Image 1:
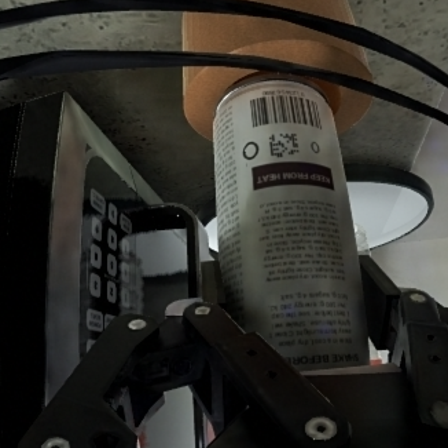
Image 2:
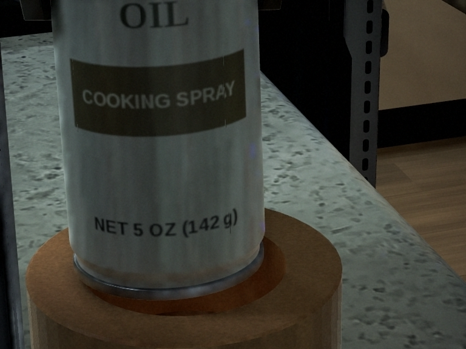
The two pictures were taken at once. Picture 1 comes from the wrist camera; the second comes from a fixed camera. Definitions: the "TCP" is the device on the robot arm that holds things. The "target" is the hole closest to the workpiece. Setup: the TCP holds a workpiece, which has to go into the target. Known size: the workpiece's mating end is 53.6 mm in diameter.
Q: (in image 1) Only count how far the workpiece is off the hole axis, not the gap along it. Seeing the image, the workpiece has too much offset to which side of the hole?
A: The left
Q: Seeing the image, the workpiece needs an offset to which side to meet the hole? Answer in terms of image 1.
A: The right
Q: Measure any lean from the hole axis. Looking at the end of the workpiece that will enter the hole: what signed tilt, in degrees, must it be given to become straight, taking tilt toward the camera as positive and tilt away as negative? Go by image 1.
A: 4°
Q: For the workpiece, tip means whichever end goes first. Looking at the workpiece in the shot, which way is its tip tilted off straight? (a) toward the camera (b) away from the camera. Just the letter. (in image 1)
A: b
